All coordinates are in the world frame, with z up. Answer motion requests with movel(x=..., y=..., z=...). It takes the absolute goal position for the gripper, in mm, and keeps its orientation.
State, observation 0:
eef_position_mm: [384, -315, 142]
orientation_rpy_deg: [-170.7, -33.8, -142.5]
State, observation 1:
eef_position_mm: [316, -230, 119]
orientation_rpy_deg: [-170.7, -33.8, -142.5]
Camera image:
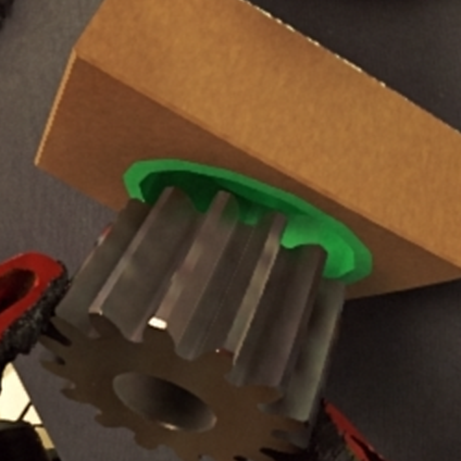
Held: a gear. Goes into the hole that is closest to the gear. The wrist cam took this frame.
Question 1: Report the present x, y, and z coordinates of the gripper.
[316, -230, 119]

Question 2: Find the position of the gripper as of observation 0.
[384, -315, 142]

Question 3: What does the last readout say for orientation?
[-170.7, -33.8, -142.5]
